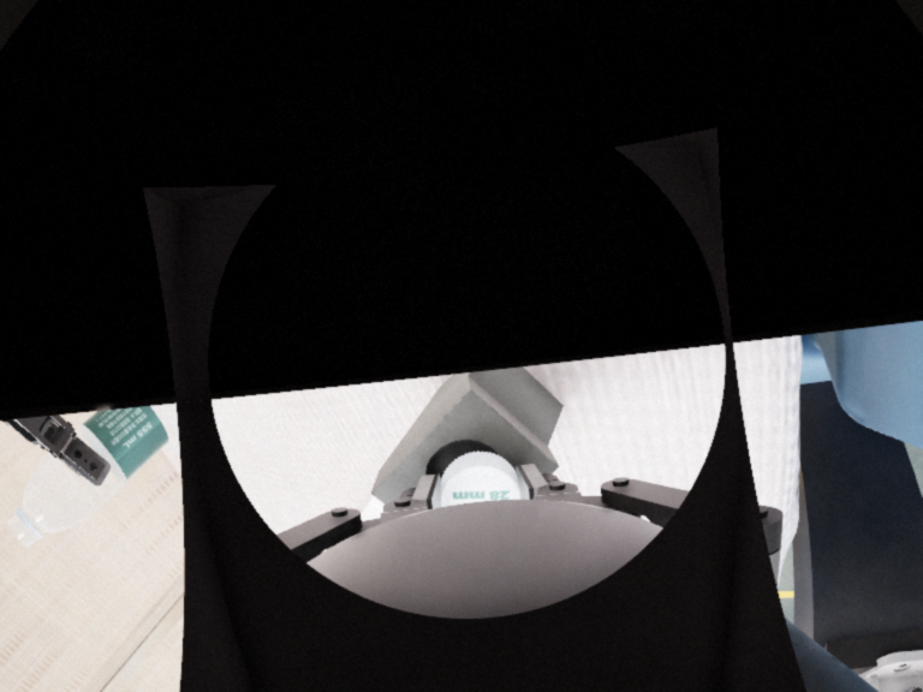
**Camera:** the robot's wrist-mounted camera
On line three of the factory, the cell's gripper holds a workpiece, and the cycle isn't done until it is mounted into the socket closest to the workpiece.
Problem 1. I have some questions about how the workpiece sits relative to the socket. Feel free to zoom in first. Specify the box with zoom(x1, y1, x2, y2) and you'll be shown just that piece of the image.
zoom(350, 390, 520, 560)
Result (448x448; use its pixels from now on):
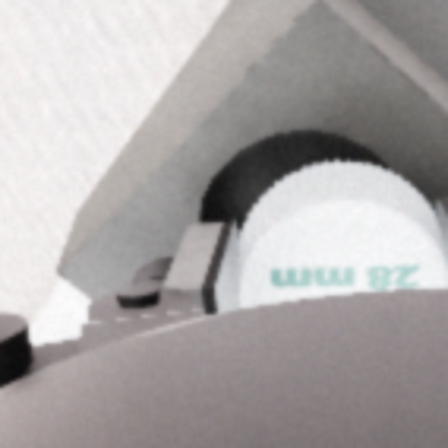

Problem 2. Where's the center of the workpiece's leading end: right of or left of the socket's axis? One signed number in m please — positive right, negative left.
0.0050

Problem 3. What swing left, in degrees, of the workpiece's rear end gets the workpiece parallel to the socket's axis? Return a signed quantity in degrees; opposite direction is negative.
-1

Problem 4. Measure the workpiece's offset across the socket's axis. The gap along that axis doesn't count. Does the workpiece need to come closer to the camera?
Yes.

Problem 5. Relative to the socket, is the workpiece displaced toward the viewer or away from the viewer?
Away from the viewer

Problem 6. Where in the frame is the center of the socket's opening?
(304, 231)

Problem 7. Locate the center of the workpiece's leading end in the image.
(341, 255)

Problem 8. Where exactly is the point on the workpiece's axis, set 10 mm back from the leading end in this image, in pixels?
(344, 285)

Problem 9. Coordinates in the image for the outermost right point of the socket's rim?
(411, 218)

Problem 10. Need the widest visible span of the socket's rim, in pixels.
213

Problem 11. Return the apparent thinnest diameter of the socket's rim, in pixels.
193

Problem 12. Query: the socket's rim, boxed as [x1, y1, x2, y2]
[198, 130, 411, 325]

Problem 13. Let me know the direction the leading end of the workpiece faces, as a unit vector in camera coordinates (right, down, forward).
[-0.01, -0.14, 0.99]

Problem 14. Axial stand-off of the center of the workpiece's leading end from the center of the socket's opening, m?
0.0042 m

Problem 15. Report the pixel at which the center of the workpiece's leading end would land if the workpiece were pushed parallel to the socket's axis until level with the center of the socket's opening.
(339, 244)

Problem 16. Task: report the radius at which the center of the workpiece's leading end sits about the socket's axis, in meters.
0.0058
